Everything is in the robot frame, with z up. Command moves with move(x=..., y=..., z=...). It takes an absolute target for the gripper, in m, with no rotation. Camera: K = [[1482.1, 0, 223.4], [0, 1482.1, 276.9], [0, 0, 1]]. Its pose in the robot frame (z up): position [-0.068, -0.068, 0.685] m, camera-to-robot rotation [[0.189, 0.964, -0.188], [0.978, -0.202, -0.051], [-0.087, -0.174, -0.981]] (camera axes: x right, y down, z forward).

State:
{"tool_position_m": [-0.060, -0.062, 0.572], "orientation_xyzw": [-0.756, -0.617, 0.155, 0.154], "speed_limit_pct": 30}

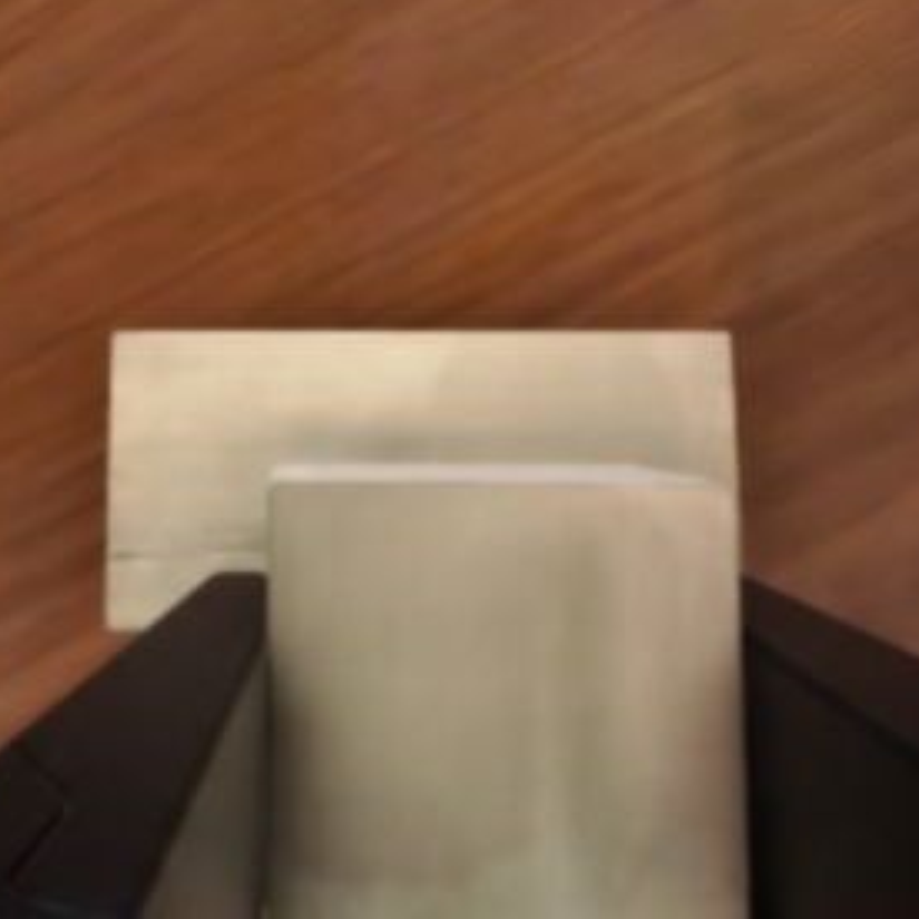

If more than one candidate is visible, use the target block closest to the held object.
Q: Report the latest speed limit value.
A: 30%
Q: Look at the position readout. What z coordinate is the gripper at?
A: 0.572 m
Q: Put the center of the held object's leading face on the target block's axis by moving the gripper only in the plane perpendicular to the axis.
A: move(x=-0.074, y=-0.061, z=0.572)
